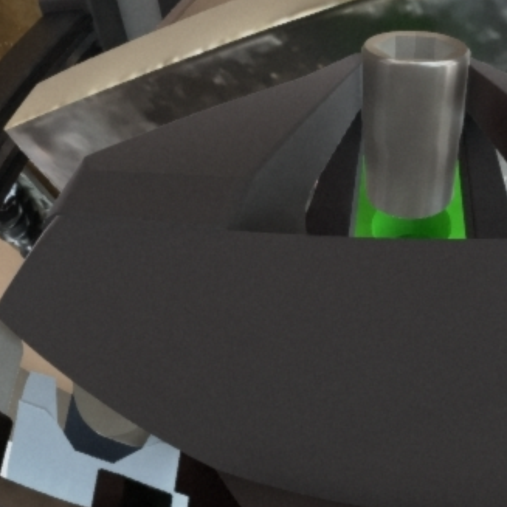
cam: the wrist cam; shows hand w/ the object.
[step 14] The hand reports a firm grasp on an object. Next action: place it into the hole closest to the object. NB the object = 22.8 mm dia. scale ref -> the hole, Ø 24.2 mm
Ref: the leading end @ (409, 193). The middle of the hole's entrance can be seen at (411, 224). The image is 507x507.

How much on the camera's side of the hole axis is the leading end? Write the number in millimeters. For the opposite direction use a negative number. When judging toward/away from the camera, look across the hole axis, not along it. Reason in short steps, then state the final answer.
Leading end at (409, 193), hole at (411, 224)
Gap along the axis ≈ 25.3 mm
Pushed straight in, it lands at (411, 247)
Its miss has a component of 22.5 px nearer to the camera
Scale that way ≈ 2.78 px/mm
Offset = 22.5 / 2.78 = 8.1 mm
=> 8.1

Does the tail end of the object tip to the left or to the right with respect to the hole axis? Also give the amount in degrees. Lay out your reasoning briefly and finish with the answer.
Leading end at (409, 193)
30 mm back along its center line: (414, 80)
If it were straight, that would be at (406, 98)
The difference has a component of 8.1 px to the right
At about 4.8 px/mm, that's 8.1 / 4.8 = 1.7 mm
Its tail end leans asin(1.7 / 30) = 3° that way, so its leading end points to the left
=> right, 3 degrees

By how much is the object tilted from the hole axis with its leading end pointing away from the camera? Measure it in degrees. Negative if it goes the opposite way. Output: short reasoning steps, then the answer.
If it were straight, the object would be seen about 39° from end-on
It's seen about 54° from end-on
Its tail end leans 54 - 39 = 15° further from the camera, so its leading end points nearer to the camera
=> -15

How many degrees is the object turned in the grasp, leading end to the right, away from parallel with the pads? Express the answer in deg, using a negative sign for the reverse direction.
0
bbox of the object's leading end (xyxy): [365, 168, 453, 221]
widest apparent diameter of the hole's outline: 80 px
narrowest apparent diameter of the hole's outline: 65 px
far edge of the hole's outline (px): (410, 193)
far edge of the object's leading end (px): (408, 168)
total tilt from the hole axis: 15 degrees
